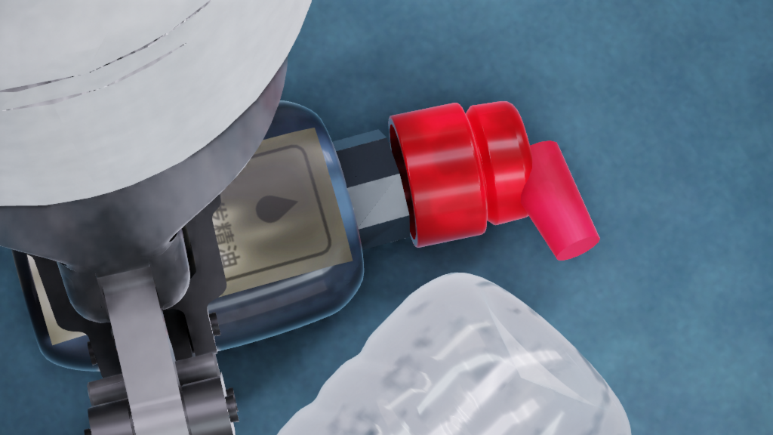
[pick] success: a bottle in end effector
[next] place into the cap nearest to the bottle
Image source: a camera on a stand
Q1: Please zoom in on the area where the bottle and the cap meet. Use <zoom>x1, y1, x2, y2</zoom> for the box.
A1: <zoom>120, 0, 440, 320</zoom>
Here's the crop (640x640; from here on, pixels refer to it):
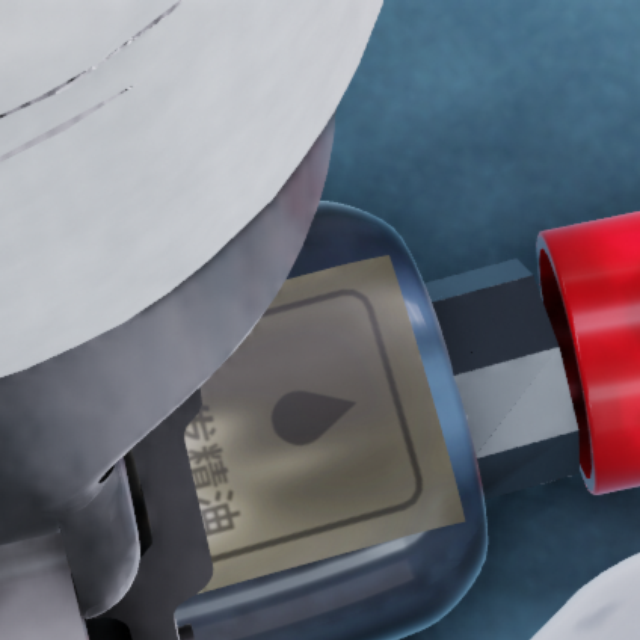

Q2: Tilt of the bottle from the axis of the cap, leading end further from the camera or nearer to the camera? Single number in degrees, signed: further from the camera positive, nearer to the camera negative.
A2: +3

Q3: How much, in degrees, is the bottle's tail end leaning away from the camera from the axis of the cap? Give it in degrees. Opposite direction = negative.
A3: -3

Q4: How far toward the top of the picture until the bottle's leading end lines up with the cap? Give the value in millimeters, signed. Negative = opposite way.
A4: -0.2

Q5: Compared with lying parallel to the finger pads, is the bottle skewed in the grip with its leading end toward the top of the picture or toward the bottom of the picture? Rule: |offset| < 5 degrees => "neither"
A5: neither

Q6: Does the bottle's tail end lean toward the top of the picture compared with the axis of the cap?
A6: no

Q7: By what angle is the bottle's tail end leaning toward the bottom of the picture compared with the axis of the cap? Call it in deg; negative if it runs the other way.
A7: +4
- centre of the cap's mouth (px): (565, 363)
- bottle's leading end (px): (548, 365)
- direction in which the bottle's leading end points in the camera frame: [0.96, -0.26, 0.13]
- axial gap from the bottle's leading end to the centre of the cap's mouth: 2.2 mm
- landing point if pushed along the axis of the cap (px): (566, 361)
